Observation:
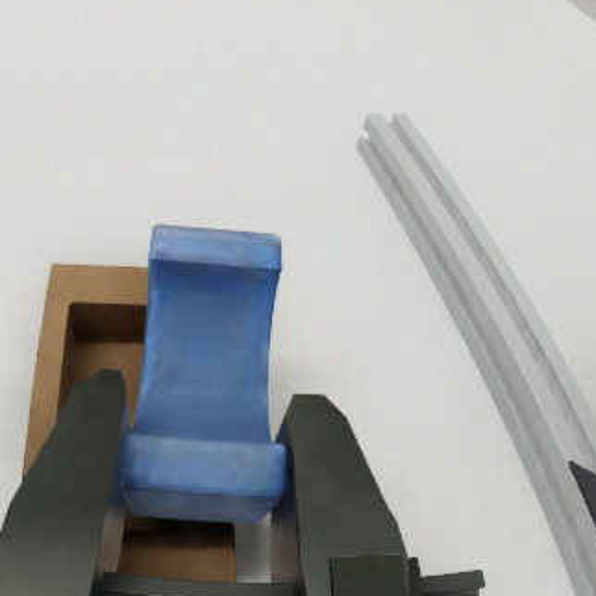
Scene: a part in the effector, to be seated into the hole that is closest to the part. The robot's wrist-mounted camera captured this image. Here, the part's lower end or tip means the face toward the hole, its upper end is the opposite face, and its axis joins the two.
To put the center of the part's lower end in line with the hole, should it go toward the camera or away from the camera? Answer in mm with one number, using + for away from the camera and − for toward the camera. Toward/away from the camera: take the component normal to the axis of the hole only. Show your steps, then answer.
Lower end at (202, 399), hole at (119, 407)
Gap along the axis ≈ 3.4 mm
Pushed straight in, it lands at (201, 405)
Its miss has a component of 8.9 px away from the camera
Scale that way ≈ 3.68 px/mm
Offset = 8.9 / 3.68 = 2.4 mm
Final answer: -2.4
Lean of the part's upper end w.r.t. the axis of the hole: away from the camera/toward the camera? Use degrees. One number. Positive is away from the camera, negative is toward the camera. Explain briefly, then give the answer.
If it were straight, the part would be seen about 25° from end-on
It's seen about 22° from end-on
Its upper end leans 25 - 22 = 3° toward the camera, so its lower end points away from the camera
Final answer: -3
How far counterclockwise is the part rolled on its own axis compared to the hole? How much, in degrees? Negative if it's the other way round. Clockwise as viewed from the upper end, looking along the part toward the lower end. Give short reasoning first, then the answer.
Across its lower end, its midline runs from (141, 394) to (263, 403)
Matched to the hole, that would run from (140, 399) to (262, 398)
So it's rolled about 5° clockwise
Final answer: -5
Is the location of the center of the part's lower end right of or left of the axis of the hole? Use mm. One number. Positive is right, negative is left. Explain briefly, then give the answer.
Lower end at (202, 399), hole at (119, 407)
Gap along the axis ≈ 3.4 mm
Pushed straight in, it lands at (201, 405)
Its miss has a component of 80.8 px right
Scale that way ≈ 4.07 px/mm
Offset = 80.8 / 4.07 = 19.9 mm
Final answer: +19.9
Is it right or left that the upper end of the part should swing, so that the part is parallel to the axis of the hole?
right
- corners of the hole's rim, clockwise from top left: (69, 301), (181, 305), (185, 531), (47, 526)
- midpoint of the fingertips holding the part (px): (204, 419)
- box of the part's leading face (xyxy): [127, 291, 263, 524]
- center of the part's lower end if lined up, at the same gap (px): (119, 401)
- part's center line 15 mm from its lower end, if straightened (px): (208, 372)
